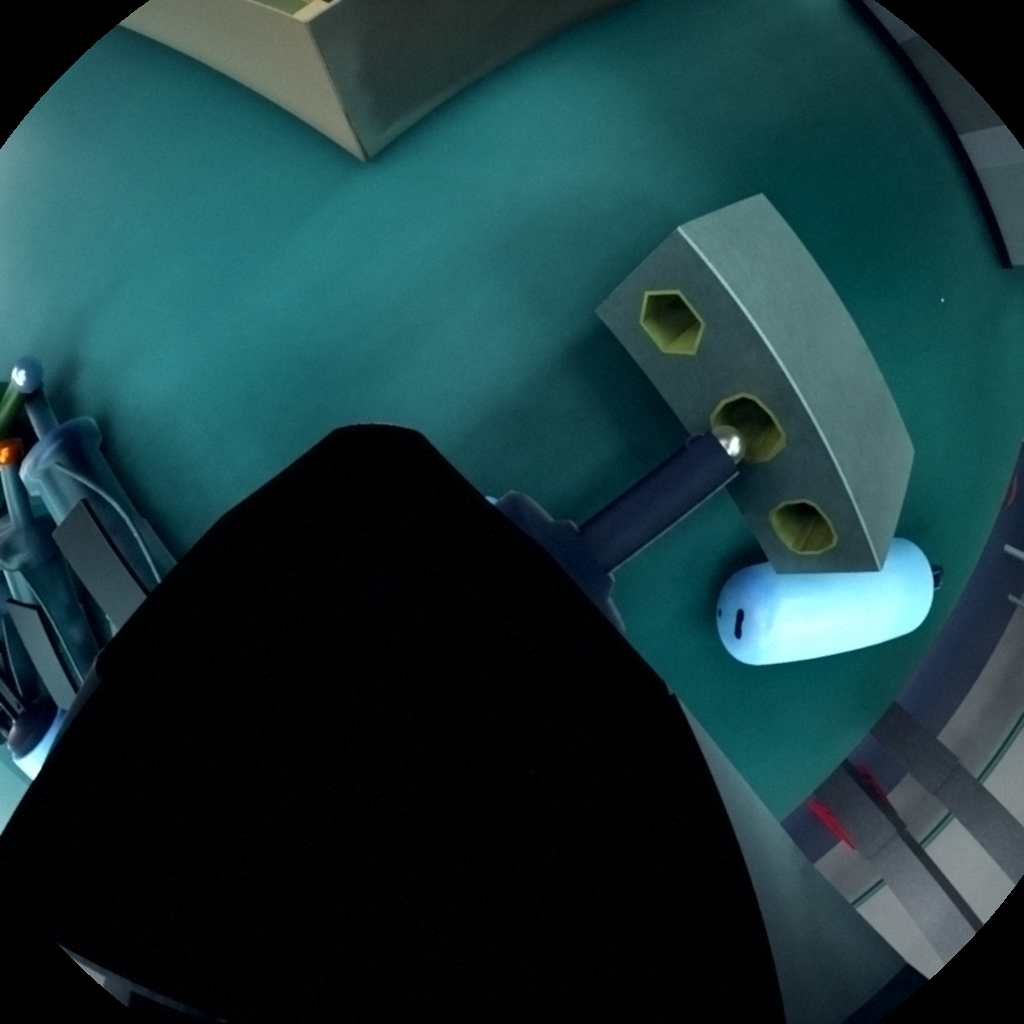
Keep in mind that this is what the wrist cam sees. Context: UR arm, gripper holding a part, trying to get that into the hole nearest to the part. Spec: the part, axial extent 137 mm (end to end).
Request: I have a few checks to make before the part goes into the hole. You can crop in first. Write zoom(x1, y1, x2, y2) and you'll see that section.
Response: zoom(580, 350, 870, 640)
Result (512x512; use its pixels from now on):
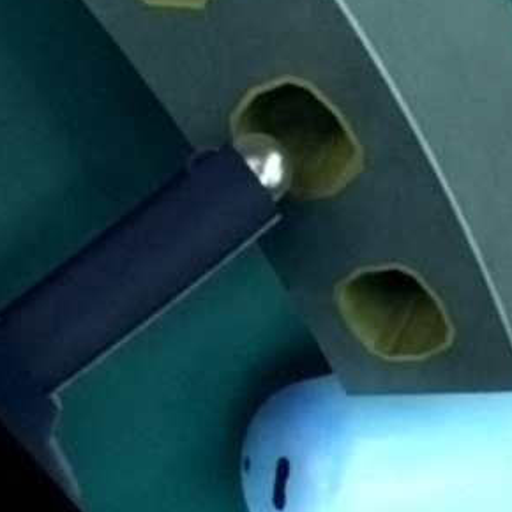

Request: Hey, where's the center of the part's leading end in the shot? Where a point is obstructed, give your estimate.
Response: (283, 148)

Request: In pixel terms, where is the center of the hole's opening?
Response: (294, 141)

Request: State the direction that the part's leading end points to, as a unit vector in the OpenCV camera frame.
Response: [0.77, -0.61, -0.20]

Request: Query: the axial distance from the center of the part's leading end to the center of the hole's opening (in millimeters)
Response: 2.1

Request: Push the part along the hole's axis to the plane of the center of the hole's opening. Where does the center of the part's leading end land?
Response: (291, 137)

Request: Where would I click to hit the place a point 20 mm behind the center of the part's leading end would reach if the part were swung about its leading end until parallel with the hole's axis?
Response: (188, 270)

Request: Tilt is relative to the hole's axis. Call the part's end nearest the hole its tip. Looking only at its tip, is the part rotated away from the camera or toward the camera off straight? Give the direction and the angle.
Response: Toward the camera, 27°

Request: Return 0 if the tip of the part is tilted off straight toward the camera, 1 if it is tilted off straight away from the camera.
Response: 0

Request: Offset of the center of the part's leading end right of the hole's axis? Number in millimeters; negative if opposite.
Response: -0.5

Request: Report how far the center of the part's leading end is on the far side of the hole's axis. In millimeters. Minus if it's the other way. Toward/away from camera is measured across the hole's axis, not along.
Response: -0.2

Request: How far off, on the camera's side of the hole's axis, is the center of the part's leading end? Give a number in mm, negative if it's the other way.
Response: +0.2

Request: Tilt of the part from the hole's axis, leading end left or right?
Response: right

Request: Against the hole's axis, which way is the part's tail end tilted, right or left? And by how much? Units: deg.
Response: 12° left

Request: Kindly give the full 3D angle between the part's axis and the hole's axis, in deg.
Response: 29
